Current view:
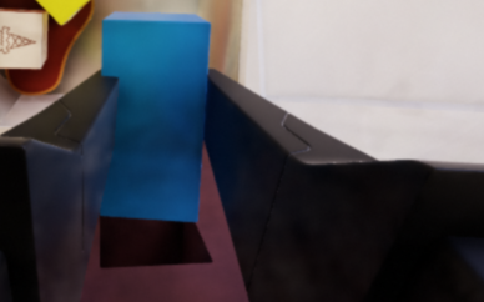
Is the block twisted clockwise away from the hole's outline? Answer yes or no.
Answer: Yes

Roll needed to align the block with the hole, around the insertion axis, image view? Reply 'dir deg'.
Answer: ccw 8.6

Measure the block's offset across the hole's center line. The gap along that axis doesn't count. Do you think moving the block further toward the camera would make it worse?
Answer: Yes

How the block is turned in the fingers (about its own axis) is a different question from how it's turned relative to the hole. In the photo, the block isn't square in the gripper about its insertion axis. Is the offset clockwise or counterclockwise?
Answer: Clockwise

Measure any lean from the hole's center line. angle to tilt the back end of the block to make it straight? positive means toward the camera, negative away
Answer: -4.3°

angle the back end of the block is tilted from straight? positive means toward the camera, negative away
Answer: +4.3°
